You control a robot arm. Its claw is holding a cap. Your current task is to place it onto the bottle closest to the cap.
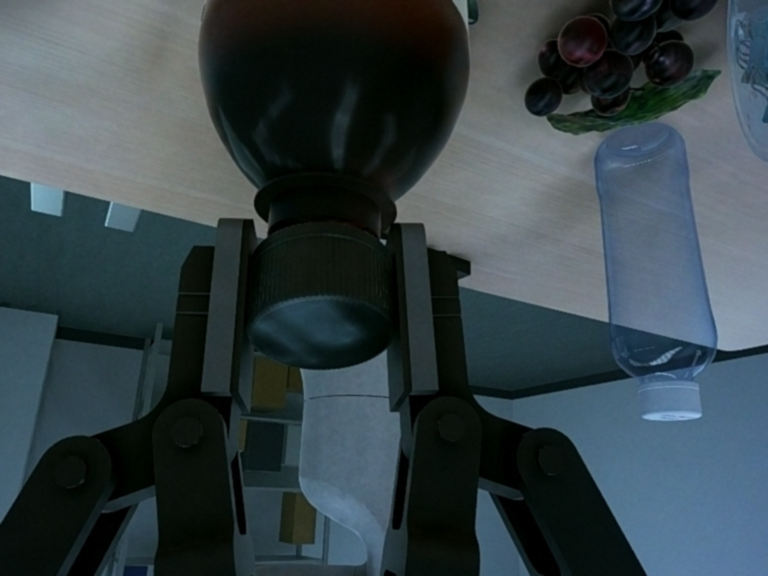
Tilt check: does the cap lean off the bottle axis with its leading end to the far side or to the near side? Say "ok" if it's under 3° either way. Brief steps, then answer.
Leading end at (322, 268)
10 mm back along its center line: (322, 306)
If it were straight, that would be at (319, 312)
The difference has a component of 3.9 px to the near side
At about 1.41 px/mm, that's 3.9 / 1.41 = 2.8 mm
Its tail end leans asin(2.8 / 10) = 16° that way, so its leading end points to the far side
Answer: far side

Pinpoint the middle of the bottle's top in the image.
(326, 212)

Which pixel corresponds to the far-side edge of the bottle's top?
(324, 241)

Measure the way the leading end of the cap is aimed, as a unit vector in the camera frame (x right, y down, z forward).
[-0.06, -0.82, 0.58]

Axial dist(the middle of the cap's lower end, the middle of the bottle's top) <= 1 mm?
no

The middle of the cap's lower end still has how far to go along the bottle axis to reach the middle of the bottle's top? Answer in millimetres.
13.5 mm

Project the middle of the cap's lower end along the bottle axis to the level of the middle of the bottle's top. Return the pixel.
(326, 213)

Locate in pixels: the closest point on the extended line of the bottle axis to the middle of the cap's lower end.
(322, 268)
